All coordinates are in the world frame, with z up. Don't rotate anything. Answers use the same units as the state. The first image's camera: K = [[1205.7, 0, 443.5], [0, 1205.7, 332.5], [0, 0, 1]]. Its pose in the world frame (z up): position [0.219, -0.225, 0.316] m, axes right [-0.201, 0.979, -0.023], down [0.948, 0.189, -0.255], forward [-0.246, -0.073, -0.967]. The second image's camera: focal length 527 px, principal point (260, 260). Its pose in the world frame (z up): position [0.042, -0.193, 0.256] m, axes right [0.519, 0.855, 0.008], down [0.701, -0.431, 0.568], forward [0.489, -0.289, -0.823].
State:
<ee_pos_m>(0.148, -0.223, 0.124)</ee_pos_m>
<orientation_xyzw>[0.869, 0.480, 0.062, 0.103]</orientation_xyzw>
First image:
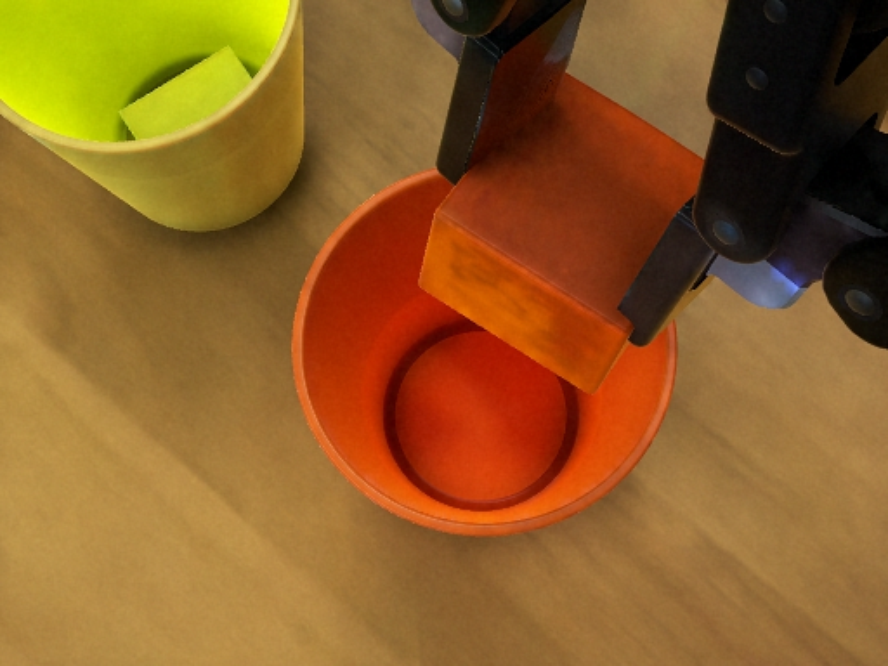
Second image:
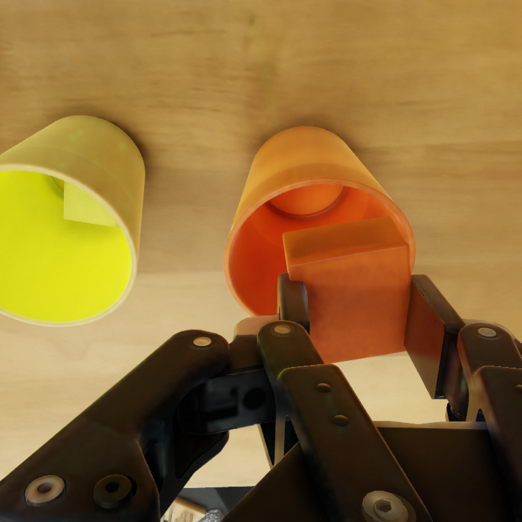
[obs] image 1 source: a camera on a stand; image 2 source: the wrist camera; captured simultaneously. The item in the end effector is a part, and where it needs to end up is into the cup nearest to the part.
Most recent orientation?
[0.869, 0.480, 0.062, 0.103]

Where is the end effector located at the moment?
(0.148, -0.223, 0.124)

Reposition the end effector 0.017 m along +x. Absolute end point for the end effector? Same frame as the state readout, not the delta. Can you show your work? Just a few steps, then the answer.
Now at (0.148, -0.223, 0.124)
Move by (0.017, 0.000, 0.000)
x: 0.148 + 0.017 = 0.165
y: -0.223 + 0.000 = -0.223
z: 0.124 + 0.000 = 0.124
Final answer: (0.165, -0.223, 0.124)

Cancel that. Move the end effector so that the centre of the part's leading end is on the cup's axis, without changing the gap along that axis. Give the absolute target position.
(0.158, -0.234, 0.124)
